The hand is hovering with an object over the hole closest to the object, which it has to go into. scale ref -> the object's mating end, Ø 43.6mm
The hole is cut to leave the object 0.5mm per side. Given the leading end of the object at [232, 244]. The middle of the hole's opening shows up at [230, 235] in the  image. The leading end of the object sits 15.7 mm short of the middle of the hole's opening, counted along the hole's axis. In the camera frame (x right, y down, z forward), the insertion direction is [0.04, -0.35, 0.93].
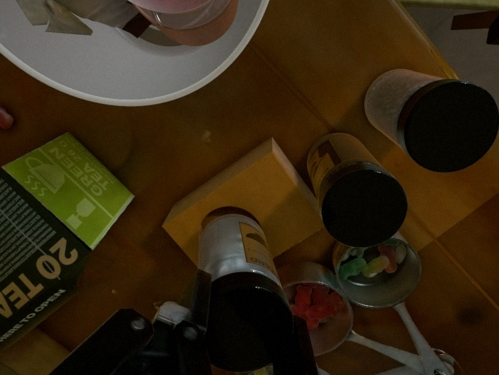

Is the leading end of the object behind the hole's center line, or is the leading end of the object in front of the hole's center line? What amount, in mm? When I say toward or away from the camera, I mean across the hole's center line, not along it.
In front, 3 mm
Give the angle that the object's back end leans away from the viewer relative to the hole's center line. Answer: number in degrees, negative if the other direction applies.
-5
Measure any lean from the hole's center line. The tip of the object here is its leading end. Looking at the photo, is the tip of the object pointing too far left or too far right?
It's pointing too far left.
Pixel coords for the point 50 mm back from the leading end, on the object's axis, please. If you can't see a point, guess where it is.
[237, 284]
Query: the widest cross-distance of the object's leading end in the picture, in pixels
66 px
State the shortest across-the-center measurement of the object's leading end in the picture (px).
60 px
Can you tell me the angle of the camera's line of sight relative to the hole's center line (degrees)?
28 degrees
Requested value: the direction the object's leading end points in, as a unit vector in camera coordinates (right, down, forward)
[-0.10, -0.29, 0.95]
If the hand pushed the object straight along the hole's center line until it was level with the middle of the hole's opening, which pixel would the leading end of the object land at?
[234, 233]
